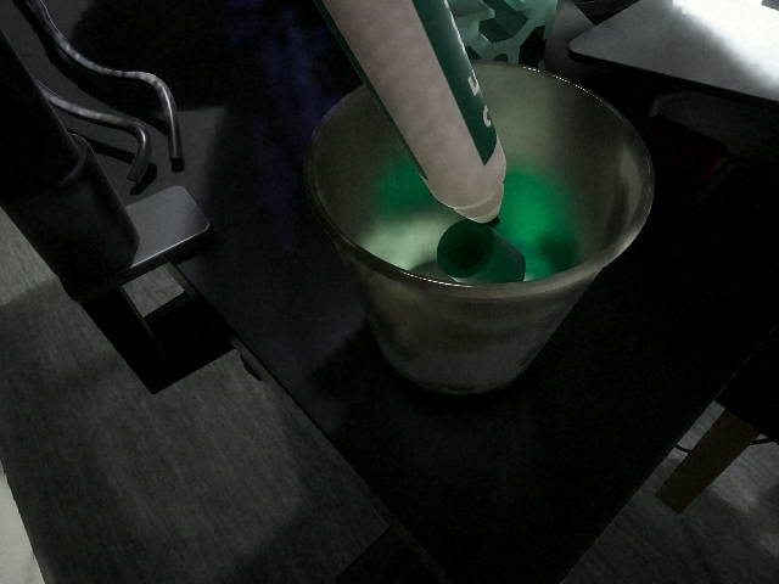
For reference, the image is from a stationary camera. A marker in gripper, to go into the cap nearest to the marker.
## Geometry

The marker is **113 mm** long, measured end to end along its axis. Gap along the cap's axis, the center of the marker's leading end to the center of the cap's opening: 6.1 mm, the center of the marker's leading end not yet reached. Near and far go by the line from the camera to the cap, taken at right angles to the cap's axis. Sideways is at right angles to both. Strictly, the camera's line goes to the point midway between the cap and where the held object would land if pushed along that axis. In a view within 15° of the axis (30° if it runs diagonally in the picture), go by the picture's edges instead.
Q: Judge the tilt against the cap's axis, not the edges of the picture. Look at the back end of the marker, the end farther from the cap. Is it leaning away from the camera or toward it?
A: Toward it
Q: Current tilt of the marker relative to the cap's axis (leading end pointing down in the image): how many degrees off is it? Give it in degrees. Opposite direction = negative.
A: 10.1
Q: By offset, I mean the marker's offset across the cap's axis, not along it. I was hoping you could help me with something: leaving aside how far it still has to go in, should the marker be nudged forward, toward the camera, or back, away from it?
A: back
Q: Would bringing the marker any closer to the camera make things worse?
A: Yes
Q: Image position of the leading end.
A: x=489, y=222
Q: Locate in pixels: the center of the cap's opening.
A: x=464, y=247
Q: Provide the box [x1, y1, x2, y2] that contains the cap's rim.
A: [443, 225, 486, 270]
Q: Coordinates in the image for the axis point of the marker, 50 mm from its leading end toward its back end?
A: x=417, y=75
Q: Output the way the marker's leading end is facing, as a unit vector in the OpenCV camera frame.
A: [0.39, 0.39, 0.84]
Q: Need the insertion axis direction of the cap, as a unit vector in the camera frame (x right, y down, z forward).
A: [0.54, 0.30, 0.79]
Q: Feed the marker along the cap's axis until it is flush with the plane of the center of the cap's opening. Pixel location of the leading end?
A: x=499, y=231
